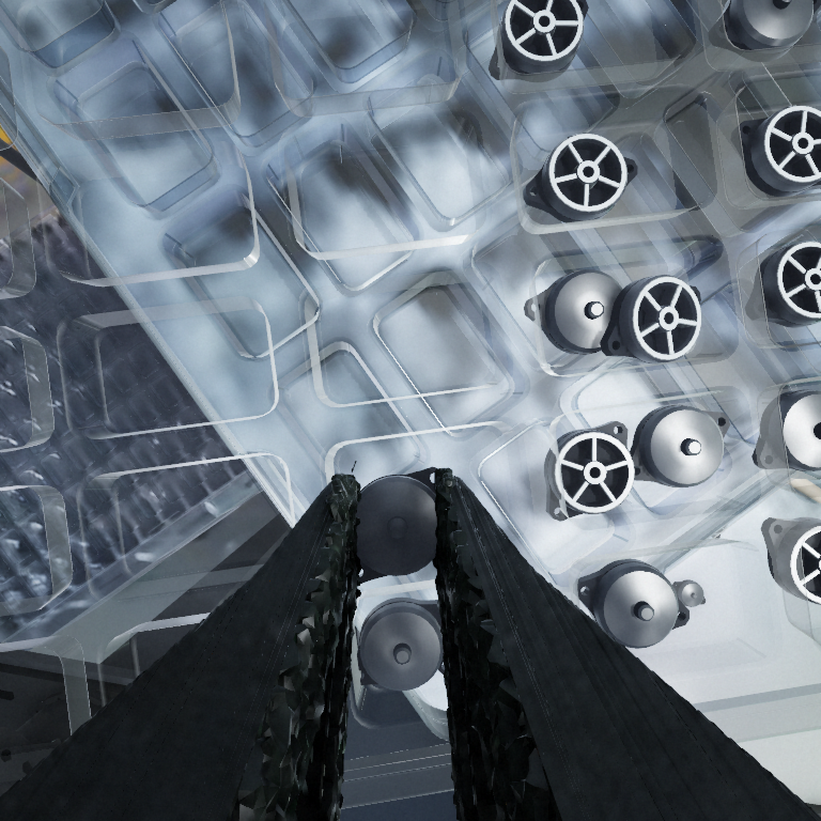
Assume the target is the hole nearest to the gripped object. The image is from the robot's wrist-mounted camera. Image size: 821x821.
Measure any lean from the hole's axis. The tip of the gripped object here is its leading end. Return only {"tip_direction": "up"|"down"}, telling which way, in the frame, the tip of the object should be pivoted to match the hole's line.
{"tip_direction": "up"}

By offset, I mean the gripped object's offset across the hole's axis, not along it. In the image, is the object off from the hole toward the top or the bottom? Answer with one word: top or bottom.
bottom

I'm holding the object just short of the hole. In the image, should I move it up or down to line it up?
up

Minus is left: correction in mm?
6.6 mm

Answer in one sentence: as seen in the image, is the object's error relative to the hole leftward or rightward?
Its error is leftward.
